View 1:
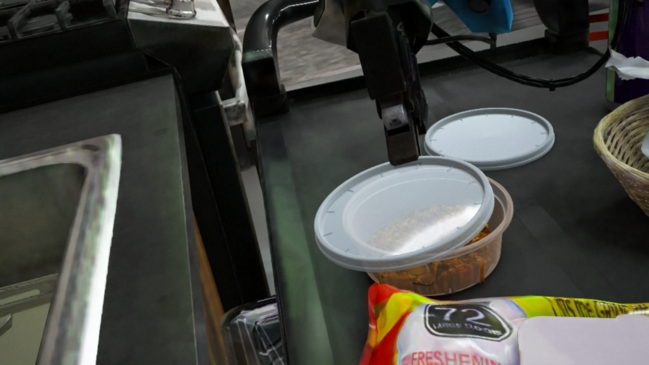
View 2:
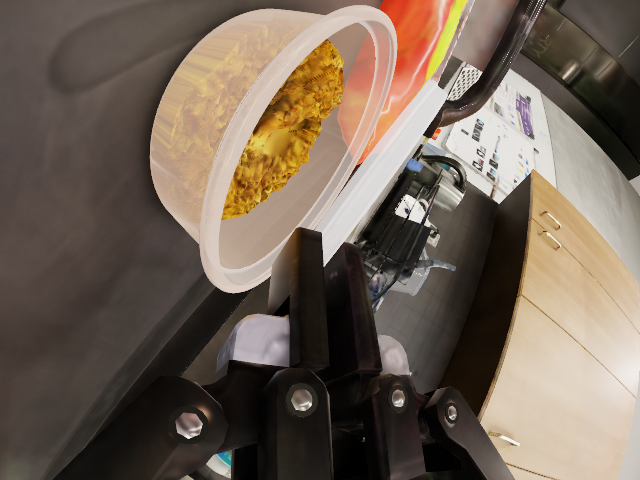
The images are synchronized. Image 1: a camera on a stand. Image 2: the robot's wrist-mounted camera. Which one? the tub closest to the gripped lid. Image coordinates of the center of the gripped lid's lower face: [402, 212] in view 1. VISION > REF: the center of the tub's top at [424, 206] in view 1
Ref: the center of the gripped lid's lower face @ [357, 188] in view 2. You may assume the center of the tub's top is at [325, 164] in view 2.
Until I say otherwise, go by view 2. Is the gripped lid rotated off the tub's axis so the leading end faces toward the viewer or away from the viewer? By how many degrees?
Toward, 6°

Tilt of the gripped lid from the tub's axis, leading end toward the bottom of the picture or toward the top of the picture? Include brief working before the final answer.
Leading end at [357, 188]
10 mm back along its center line: [374, 200]
If it were straight, that would be at [375, 199]
The difference has a component of 1.9 px toward the bottom of the picture
At about 2.14 px/mm, that's 1.9 / 2.14 = 0.9 mm
Its tail end leans asin(0.9 / 10) = 5° that way, so its leading end points toward the top of the picture
So: Up

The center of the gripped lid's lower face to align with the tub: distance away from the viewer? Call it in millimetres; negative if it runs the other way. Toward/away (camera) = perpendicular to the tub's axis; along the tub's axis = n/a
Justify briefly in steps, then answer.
View 2: leading end at [357, 188], tub at [325, 164]
View 1: leading end at [402, 212], tub at [424, 206]
Let g be the gap along the axis, d the offset away from view 2's camera, and s the offset downward in view 2
s ≈ 1.7 mm
In view 2 it looks 18.1 mm out along the axis: 0.96 g + 0.28 d = 18.1
In view 1 it looks -2.4 mm out along the axis: 0.86 g - 0.44 d + 0.26 s = -2.4
Solving: g = 10.8 mm, d = 27.6 mm
So: -27.6

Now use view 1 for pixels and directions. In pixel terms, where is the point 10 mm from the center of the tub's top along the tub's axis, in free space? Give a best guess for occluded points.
[423, 194]

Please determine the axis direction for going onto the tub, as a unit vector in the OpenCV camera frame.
[0.17, 0.87, 0.46]

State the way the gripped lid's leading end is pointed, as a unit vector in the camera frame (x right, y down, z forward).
[0.29, 0.83, 0.47]

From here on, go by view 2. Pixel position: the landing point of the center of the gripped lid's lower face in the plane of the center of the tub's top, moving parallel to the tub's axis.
[337, 176]

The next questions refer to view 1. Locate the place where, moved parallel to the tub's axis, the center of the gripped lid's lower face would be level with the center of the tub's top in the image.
[403, 226]
